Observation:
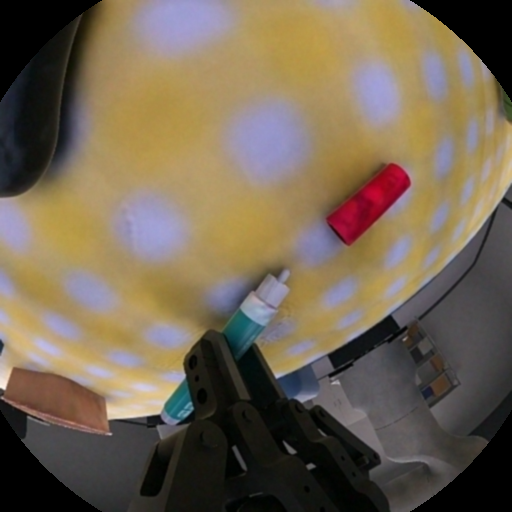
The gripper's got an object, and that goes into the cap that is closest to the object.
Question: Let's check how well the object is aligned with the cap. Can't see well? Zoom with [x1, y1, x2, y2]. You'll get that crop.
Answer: [170, 160, 370, 360]
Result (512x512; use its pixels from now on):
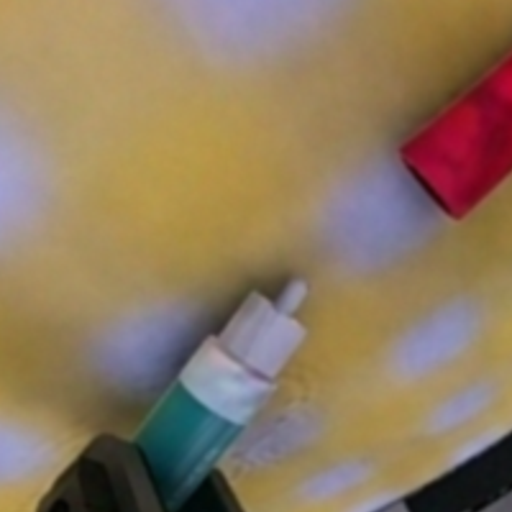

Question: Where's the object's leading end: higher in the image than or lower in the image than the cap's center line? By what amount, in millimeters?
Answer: 1.8 mm higher

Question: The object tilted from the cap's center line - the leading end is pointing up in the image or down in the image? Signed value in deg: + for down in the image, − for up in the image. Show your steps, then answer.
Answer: Leading end at (304, 278)
30 mm back along its center line: (206, 410)
If it were straight, that would be at (188, 373)
The difference has a component of 39.1 px down in the image
At about 5.24 px/mm, that's 39.1 / 5.24 = 7.5 mm
Its rear end leans asin(7.5 / 30) = 14° that way, so its leading end points up in the image
Final answer: -14

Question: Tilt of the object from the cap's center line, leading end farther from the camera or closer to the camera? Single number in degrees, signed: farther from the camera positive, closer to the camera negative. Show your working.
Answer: If it were straight, the object would be seen about 102° from end-on
It's seen about 88° from end-on
Its rear end leans 102 - 88 = 14° closer to the camera, so its leading end points farther from the camera
Final answer: 14

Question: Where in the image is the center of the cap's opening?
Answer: (427, 186)

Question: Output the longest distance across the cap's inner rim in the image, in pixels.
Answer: 79

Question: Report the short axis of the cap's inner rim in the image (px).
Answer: 7

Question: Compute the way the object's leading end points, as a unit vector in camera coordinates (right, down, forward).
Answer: [0.59, -0.81, -0.01]

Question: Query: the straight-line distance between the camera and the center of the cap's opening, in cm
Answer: 9.3 cm

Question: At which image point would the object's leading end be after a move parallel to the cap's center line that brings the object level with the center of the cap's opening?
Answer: (420, 178)

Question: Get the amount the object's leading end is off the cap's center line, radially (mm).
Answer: 1.8
